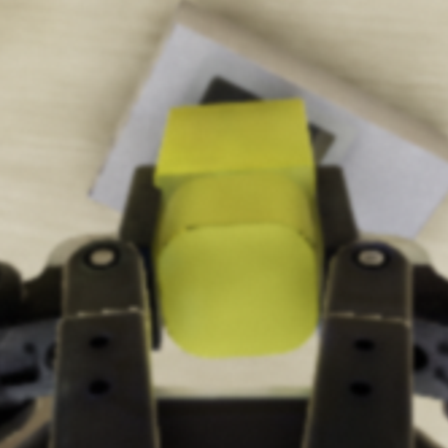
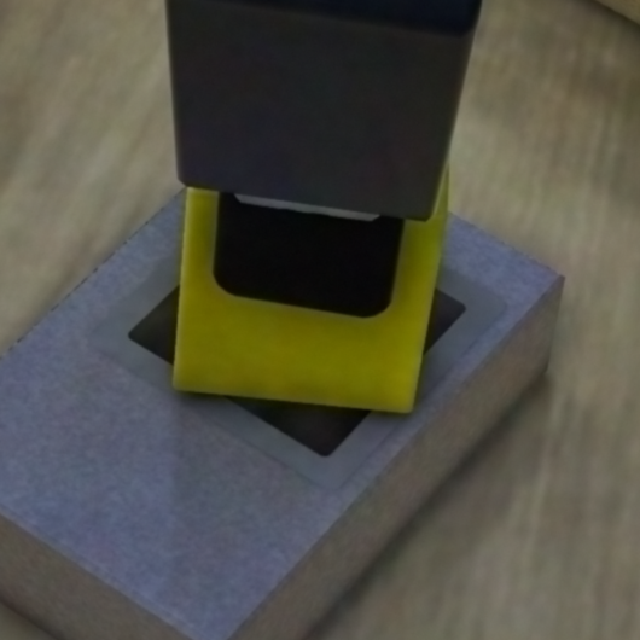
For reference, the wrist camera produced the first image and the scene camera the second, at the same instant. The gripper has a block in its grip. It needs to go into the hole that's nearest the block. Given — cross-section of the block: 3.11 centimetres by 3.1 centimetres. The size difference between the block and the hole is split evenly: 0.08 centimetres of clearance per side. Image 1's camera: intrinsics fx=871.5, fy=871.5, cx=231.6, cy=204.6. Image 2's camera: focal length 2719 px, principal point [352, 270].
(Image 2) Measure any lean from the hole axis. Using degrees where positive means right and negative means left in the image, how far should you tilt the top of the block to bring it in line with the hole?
-2°
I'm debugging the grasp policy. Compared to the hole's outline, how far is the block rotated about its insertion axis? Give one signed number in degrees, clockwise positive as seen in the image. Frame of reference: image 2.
-32°
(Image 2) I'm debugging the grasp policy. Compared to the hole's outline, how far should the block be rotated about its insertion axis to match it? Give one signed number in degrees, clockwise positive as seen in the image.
32°
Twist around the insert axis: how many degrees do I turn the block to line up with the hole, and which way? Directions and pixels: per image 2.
32°, clockwise
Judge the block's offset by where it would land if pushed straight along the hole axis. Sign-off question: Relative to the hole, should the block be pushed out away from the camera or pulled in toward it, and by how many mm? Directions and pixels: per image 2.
In toward the camera, 1 mm
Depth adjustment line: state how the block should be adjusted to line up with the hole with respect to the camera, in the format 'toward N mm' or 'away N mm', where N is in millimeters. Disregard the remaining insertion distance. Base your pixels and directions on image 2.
toward 1 mm
